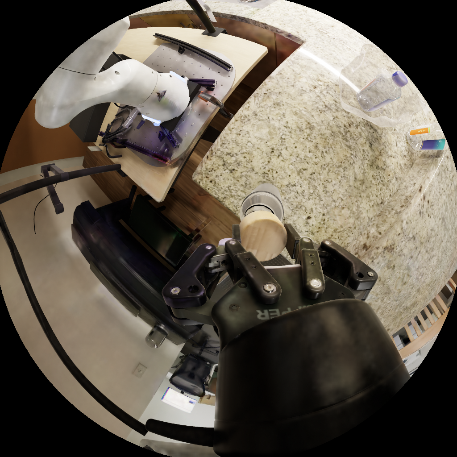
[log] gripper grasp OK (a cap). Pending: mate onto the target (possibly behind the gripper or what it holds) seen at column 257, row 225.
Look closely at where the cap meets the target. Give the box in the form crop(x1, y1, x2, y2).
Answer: crop(210, 180, 310, 280)
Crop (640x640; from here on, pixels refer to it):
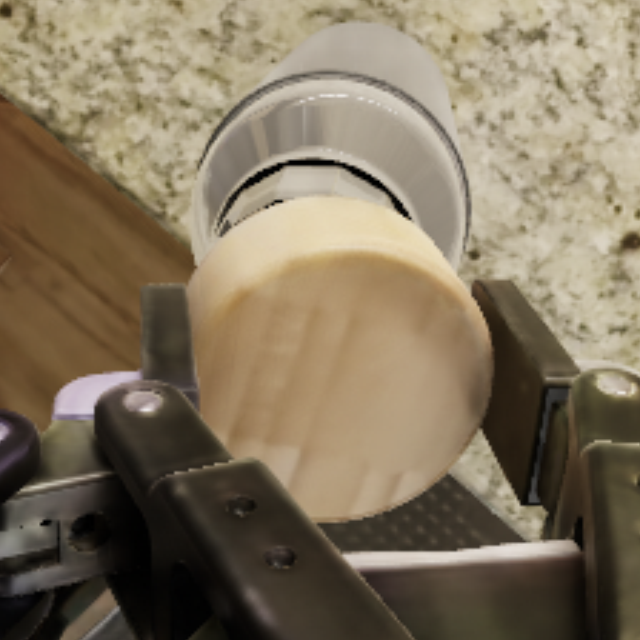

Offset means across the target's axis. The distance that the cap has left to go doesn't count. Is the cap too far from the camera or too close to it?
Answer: Too close to the camera, by 4 mm.

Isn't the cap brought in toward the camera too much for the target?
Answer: Yes

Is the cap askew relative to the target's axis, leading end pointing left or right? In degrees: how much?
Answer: left, 15°

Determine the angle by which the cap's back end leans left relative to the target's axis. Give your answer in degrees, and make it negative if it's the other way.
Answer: -15
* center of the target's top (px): (304, 293)
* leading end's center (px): (319, 331)
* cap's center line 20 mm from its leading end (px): (340, 386)
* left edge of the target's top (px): (199, 263)
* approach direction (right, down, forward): [0.27, -0.35, 0.90]
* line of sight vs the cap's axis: 27°
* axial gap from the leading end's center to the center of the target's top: 26 mm
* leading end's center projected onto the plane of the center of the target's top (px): (331, 283)
